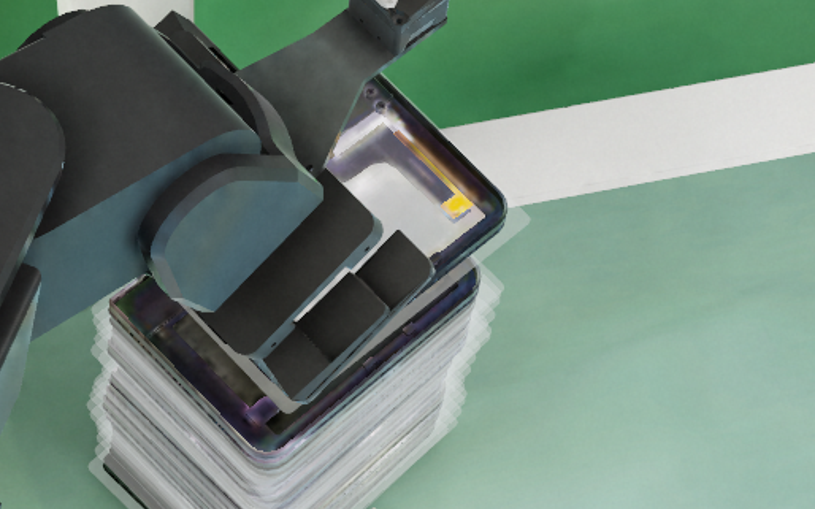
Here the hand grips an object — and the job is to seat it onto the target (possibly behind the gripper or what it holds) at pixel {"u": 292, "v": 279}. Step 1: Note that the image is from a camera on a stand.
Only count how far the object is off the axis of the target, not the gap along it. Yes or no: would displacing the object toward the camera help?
Yes
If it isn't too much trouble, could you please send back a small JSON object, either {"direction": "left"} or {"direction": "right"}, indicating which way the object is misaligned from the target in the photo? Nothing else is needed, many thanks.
{"direction": "right"}
